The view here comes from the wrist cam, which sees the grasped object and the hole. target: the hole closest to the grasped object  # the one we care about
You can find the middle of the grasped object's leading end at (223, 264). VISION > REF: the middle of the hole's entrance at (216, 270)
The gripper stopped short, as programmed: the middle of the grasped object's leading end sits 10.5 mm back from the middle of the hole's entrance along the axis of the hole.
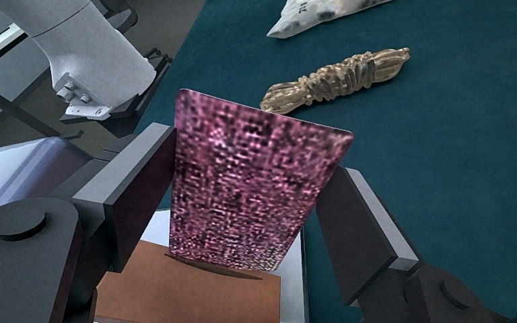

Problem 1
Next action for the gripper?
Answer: Swing the grasped object's tail end 10 degrees right and 12 degrees down in the image, pivoting on its leading end. Move the grasped object 0.6 mm left. Then slide it straight in.
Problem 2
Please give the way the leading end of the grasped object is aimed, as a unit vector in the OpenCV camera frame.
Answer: [-0.26, 0.79, 0.56]
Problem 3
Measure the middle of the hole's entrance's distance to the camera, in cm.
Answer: 13.7 cm
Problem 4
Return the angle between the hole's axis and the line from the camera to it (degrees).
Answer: 22
